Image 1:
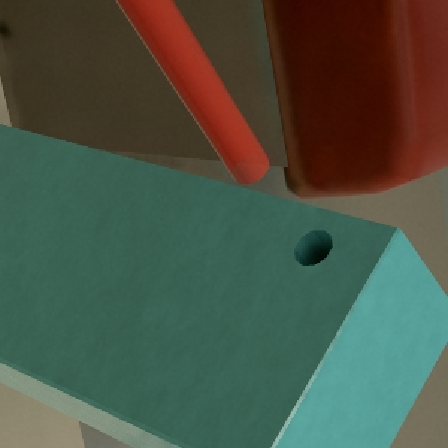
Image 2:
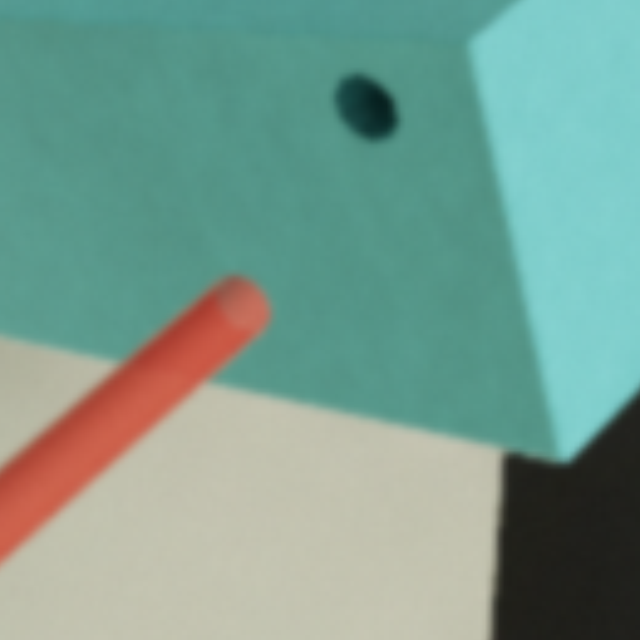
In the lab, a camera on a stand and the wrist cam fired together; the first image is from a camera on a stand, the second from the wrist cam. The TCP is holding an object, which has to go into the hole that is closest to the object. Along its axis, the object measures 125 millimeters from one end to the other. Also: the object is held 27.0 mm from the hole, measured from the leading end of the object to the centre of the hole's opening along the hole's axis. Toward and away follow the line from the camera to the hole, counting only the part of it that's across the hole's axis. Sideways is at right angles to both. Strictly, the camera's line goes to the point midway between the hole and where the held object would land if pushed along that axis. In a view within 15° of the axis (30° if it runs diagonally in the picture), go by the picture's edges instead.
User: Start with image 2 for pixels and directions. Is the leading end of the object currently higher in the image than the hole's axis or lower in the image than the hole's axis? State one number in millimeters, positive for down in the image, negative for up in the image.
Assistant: +5.9
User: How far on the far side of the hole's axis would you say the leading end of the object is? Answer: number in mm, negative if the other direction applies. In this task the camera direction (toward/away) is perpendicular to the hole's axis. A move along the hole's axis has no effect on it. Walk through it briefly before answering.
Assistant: Image 2: leading end at (242, 303), hole at (365, 108)
Image 1: leading end at (251, 168), hole at (313, 247)
Let g be the gap along the axis, d the offset away from image 2's camera, and s the offset downward in image 2
s ≈ 5.9 mm
In image 2 it looks 17.6 mm out along the axis: 0.74 g + 0.67 d - 0.01 s = 17.6
In image 1 it looks 0.3 mm across the axis (right is positive): -0.89 d - 0.46 s = 0.3
Solving: g = 26.9 mm, d = -3.4 mm
Final answer: -3.4
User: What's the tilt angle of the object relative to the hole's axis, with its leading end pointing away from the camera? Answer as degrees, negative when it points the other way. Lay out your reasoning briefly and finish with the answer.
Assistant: If it were straight, the object would be seen about 54° from end-on
It's seen about 48° from end-on
Its back end leans 54 - 48 = 6° toward the camera, so its leading end points away from the camera
Final answer: +6
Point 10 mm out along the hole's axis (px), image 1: (284, 212)
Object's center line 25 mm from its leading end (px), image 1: (167, 37)
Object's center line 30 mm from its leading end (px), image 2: (16, 501)
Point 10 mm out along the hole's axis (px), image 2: (299, 164)
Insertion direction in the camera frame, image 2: [0.69, -0.57, 0.45]
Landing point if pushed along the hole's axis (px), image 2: (429, 141)
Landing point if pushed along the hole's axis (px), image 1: (334, 271)
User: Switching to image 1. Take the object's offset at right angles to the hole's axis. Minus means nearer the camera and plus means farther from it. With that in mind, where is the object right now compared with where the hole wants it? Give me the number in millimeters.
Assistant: -6.8 mm
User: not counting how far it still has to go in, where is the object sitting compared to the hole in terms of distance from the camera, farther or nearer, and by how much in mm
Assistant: nearer, 6.8 mm
